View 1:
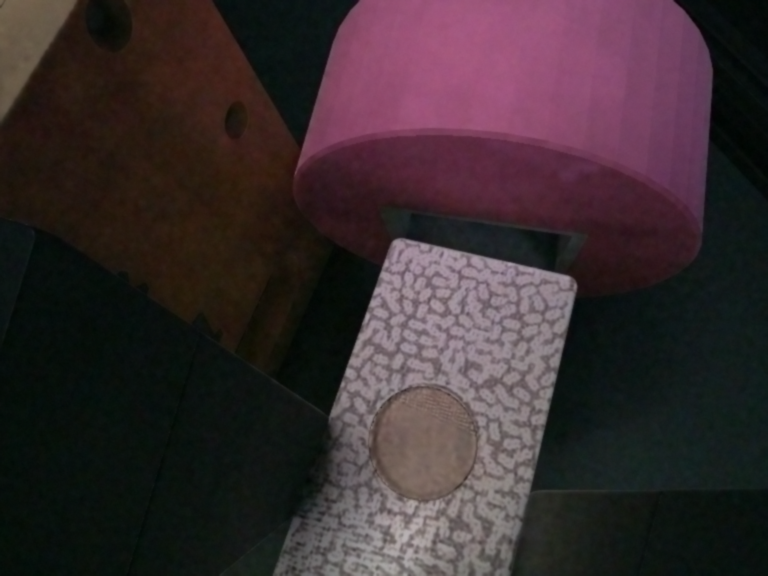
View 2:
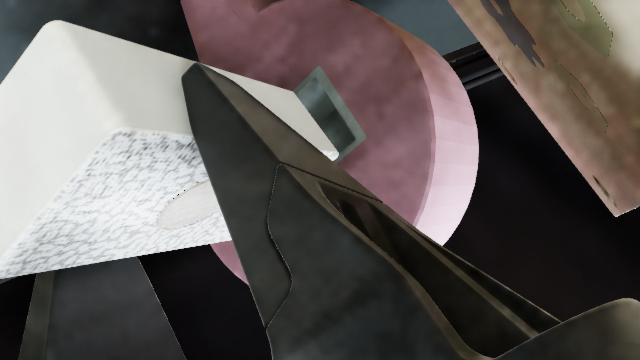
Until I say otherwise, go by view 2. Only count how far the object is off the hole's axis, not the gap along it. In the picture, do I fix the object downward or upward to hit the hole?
Fix it upward in the picture.
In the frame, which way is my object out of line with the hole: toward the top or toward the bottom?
bottom
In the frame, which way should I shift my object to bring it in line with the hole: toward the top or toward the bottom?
top
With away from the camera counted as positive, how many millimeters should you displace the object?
1 mm
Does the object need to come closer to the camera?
No.
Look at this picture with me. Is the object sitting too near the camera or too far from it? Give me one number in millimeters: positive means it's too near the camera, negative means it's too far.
+1 mm
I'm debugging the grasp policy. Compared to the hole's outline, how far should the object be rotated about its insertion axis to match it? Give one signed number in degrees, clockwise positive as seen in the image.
3°
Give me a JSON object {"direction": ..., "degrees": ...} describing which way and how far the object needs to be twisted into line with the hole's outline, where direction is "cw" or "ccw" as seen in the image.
{"direction": "cw", "degrees": 3}
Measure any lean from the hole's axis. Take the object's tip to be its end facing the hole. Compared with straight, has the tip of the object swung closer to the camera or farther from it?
farther
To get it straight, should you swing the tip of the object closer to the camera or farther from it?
closer
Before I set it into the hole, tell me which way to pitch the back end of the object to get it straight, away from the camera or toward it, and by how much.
Away from the camera by 7°
